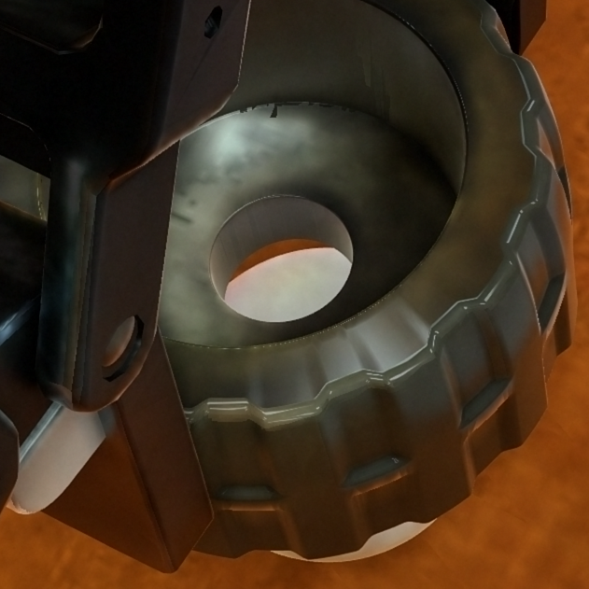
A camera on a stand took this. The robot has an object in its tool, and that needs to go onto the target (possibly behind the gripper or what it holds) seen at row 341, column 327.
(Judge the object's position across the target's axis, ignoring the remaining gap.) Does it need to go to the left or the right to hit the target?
right

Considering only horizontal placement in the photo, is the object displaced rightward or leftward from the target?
It's displaced leftward.

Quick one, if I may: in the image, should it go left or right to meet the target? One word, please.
right

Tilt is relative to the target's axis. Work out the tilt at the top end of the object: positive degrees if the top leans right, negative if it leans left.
-7°

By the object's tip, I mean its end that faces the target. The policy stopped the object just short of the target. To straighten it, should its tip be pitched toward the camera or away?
Its tip should be pitched away from the camera.

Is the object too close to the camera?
No.

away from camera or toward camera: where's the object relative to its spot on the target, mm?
away from camera, 2.1 mm
